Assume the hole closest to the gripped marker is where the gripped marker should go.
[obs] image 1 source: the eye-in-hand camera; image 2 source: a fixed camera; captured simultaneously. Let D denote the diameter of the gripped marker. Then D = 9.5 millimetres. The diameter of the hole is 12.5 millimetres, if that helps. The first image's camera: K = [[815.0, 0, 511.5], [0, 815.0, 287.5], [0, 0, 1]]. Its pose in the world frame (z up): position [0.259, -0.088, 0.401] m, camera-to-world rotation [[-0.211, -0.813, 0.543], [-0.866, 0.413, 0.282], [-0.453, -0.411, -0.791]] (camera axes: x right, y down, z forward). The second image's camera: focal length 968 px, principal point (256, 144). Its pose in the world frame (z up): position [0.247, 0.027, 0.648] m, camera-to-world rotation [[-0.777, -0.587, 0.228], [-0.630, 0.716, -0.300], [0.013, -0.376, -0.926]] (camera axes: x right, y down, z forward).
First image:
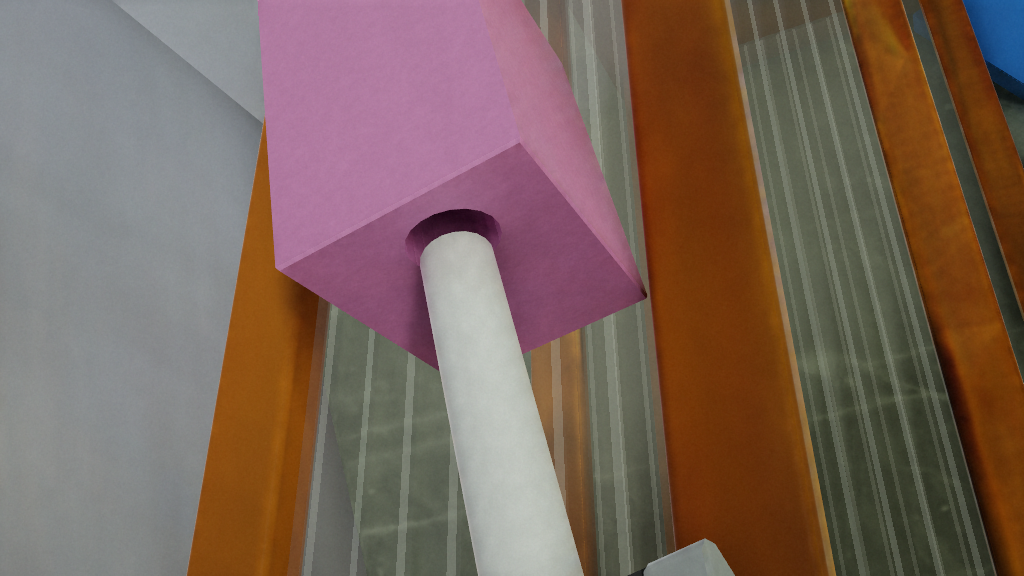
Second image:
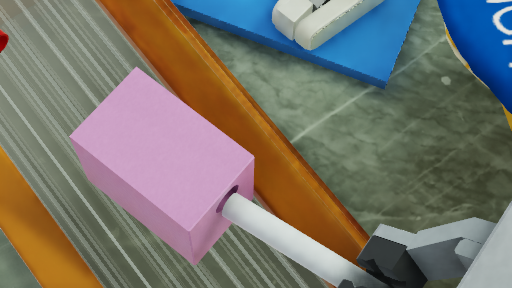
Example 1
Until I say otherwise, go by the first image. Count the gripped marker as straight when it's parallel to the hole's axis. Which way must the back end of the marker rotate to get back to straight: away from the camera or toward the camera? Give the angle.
Away from the camera, 9°
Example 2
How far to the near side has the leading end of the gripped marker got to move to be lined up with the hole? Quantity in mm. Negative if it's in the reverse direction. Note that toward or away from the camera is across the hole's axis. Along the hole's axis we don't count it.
1.6
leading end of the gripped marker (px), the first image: (457, 259)
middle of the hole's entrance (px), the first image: (453, 241)
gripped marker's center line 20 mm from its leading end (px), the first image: (486, 383)
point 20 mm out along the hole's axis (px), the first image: (483, 378)
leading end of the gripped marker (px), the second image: (229, 204)
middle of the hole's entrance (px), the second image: (227, 198)
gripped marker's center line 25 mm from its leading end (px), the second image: (288, 240)
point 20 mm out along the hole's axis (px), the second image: (271, 233)
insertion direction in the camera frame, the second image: [-0.78, -0.59, 0.23]
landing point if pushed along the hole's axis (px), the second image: (226, 201)
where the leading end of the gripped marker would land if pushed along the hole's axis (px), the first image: (454, 248)
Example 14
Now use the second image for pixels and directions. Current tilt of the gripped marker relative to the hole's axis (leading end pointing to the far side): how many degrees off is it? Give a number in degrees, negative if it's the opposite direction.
7
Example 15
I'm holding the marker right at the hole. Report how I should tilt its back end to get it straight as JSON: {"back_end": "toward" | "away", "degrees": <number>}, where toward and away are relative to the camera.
{"back_end": "away", "degrees": 7}
